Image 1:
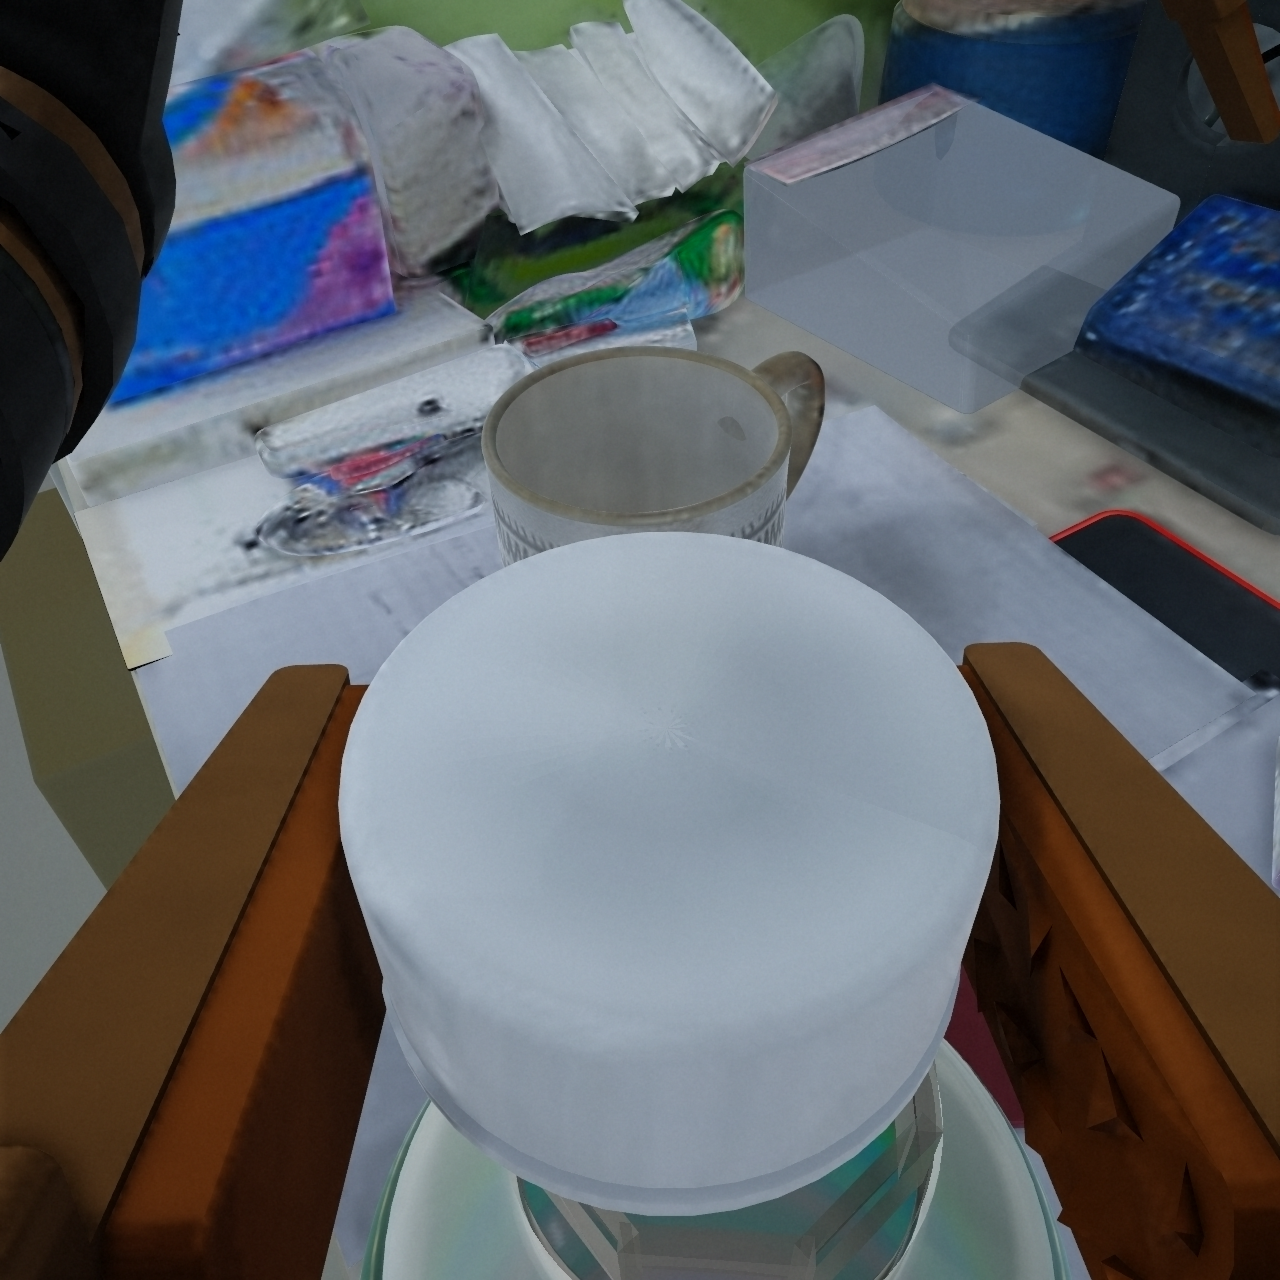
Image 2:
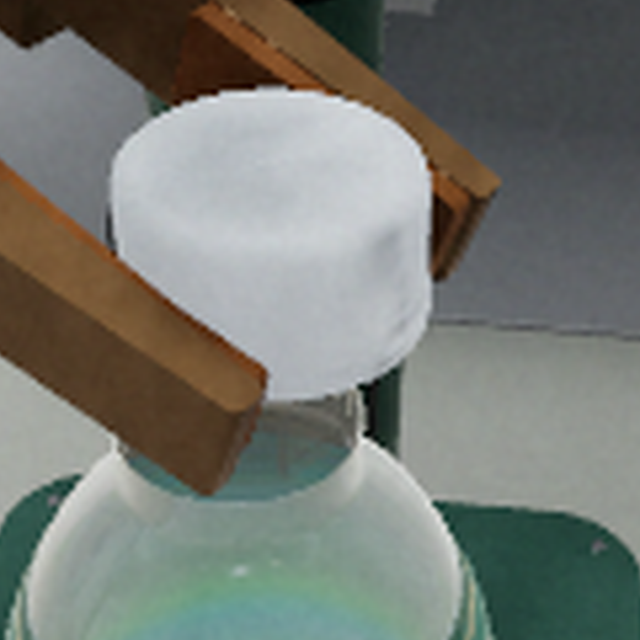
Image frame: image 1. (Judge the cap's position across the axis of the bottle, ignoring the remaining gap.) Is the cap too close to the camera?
No.

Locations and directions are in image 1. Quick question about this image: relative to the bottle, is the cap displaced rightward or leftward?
It's displaced leftward.
